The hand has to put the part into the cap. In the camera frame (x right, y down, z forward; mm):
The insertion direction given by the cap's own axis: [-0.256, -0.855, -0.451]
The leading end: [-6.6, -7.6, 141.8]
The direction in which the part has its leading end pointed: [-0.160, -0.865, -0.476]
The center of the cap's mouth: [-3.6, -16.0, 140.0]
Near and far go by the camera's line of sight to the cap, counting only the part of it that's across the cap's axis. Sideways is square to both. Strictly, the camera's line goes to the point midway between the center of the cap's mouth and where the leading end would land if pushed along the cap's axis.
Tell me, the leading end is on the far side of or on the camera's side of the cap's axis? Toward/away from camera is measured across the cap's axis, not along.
camera's side

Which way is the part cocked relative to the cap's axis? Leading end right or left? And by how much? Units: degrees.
5° right

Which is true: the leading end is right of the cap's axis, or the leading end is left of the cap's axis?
left

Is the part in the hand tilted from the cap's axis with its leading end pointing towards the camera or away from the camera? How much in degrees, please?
2° towards
